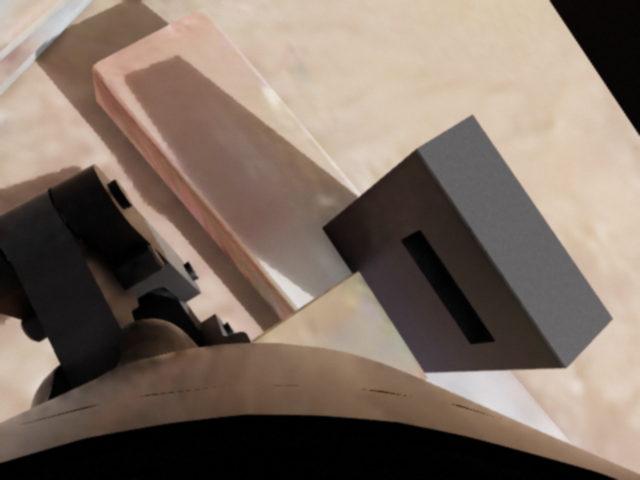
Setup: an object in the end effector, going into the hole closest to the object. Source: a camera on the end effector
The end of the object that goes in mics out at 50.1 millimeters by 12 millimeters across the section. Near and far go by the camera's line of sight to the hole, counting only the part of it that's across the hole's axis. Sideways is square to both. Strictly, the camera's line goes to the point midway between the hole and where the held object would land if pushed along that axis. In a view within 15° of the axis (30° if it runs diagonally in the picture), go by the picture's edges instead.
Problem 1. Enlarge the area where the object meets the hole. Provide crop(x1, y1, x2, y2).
crop(310, 170, 540, 400)
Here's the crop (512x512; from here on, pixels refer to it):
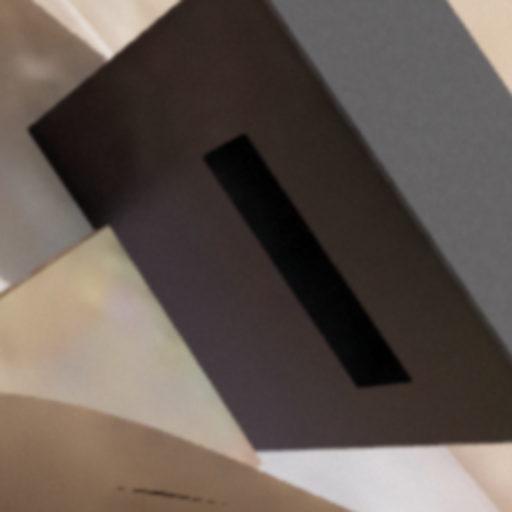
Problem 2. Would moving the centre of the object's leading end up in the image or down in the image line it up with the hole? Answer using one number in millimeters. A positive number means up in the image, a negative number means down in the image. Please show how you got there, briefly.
Leading end at (169, 348), hole at (303, 264)
Gap along the axis ≈ 33.3 mm
Pushed straight in, it lands at (292, 250)
Its miss has a component of 17.3 px up in the image
Scale that way ≈ 5.34 px/mm
Offset = 17.3 / 5.34 = 3.2 mm
Final answer: -3.2
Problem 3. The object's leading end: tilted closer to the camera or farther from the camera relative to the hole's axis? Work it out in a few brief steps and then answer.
If it were straight, the object would be seen about 65° from end-on
It's seen about 60° from end-on
Its rear end leans 65 - 60 = 5° closer to the camera, so its leading end points farther from the camera
Final answer: Farther
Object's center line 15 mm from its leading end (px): (110, 395)
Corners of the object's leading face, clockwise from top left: (78, 239), (108, 223), (264, 464), (226, 468)
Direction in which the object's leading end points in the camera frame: [0.74, -0.46, 0.50]
